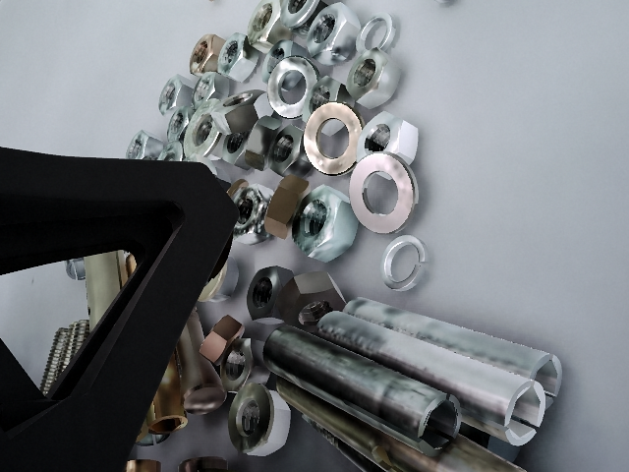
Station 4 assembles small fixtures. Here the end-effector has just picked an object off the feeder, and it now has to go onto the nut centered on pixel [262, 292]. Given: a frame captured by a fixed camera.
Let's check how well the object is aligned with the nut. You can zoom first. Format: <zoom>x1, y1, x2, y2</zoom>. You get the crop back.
<zoom>130, 150, 340, 360</zoom>
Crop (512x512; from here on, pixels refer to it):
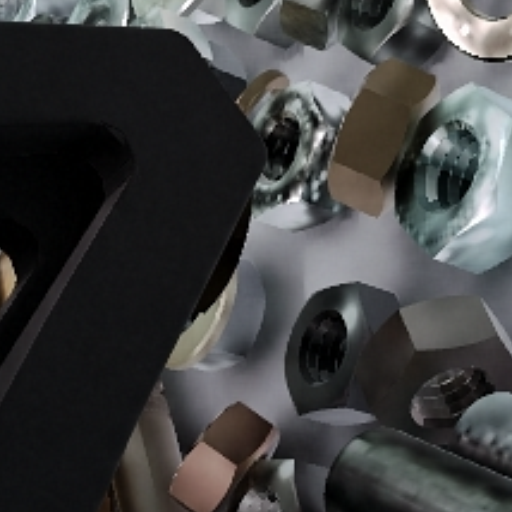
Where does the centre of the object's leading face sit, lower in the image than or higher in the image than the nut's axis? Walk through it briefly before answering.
Leading end at (214, 229), nut at (322, 347)
Gap along the axis ≈ 15.9 mm
Pushed straight on, it lands at (347, 273)
Its miss has a component of 78.2 px toward the top of the picture
Scale that way ≈ 10.31 px/mm
Offset = 78.2 / 10.31 = 7.6 mm
=> higher
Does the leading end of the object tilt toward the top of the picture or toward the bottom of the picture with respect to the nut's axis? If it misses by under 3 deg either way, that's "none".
up
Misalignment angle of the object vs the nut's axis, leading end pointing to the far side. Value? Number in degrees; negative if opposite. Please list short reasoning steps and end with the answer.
If it were straight, the object would be seen about 59° from end-on
It's seen about 65° from end-on
Its back end leans 65 - 59 = 6° to the far side, so its leading end points to the near side
=> -6
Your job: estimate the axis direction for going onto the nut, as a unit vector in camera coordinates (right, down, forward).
[0.73, 0.28, 0.62]
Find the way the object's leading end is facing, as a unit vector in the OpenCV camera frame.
[0.81, 0.22, 0.54]
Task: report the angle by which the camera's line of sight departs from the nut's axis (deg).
54 deg
